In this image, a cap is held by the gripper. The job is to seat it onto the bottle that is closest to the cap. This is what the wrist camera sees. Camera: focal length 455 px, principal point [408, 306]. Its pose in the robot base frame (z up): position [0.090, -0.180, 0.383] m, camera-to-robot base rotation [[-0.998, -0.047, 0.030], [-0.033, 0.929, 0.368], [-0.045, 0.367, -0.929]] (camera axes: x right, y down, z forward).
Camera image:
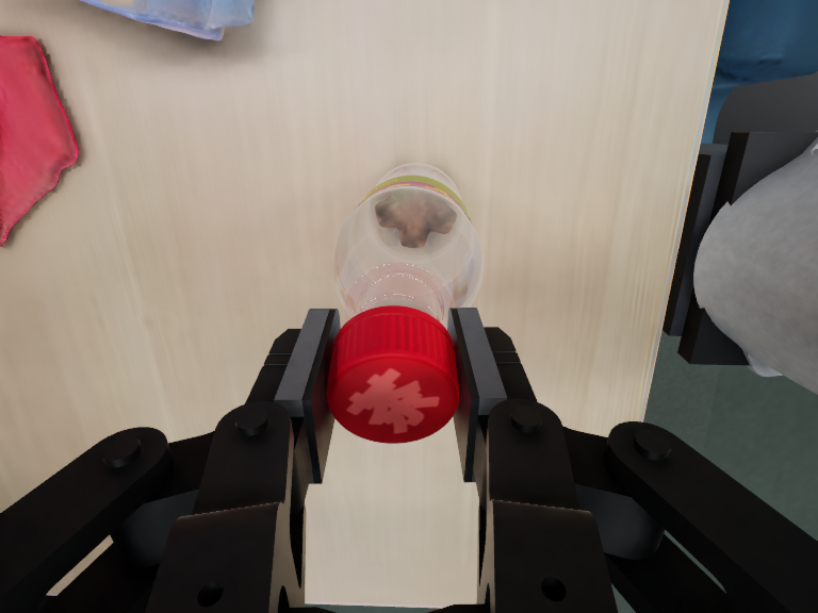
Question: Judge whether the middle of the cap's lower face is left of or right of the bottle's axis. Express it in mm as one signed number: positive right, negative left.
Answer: 0.0
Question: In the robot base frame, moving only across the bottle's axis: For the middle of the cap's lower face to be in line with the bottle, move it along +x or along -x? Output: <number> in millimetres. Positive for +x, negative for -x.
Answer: 0.1
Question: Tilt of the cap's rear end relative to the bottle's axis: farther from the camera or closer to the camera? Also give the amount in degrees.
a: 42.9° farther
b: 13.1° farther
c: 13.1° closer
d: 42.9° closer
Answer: b
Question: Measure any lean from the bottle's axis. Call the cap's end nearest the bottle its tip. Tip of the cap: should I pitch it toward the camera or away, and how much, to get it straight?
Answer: Away, 13.1°
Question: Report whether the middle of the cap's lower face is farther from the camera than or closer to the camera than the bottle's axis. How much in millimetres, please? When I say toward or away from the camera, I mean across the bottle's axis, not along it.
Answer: closer, 0.8 mm
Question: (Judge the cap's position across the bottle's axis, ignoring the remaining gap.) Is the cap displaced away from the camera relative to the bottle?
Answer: No
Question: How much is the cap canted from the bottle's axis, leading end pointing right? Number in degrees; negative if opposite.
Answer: -5.5
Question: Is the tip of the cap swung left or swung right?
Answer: It's swung left.
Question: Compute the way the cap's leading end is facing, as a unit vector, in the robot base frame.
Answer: [0.07, -0.24, -0.97]
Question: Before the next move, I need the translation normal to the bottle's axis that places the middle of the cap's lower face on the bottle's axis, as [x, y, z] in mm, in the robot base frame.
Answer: [0.1, 0.7, 0.0]
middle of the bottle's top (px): [396, 337]
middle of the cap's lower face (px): [393, 354]
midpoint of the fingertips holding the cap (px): [393, 353]
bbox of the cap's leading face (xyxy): [333, 304, 453, 396]
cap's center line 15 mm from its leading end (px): [392, 400]
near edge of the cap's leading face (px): [403, 305]
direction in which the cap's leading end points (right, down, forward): [-0.02, -0.58, 0.82]
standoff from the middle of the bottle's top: 11.2 mm
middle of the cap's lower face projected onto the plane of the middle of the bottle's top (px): [396, 334]
